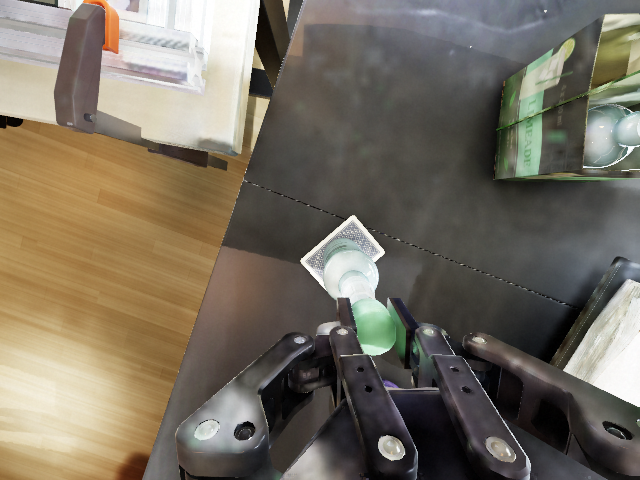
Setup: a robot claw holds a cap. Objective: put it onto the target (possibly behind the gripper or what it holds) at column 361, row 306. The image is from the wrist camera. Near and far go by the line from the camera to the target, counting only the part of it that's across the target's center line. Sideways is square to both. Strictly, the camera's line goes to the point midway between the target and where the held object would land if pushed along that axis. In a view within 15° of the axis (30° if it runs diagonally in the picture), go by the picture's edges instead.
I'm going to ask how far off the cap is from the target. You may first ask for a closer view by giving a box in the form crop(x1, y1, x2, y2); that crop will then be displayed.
crop(310, 250, 410, 350)
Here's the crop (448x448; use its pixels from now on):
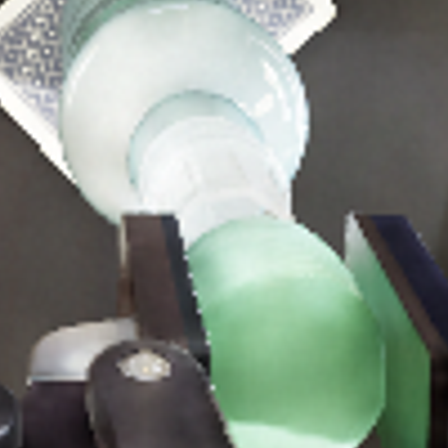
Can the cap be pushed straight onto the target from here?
No. Swing the cap's tail end 3 deg to the far side, pivoting on its leading end. Move the cap 2.0 mm to the near side. Then guide it straight on.
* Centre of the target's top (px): (232, 251)
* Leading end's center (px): (255, 303)
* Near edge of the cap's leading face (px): (223, 221)
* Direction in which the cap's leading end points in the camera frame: [0.00, -0.10, 1.00]
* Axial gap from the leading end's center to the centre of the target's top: 14.3 mm
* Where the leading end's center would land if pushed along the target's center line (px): (239, 262)
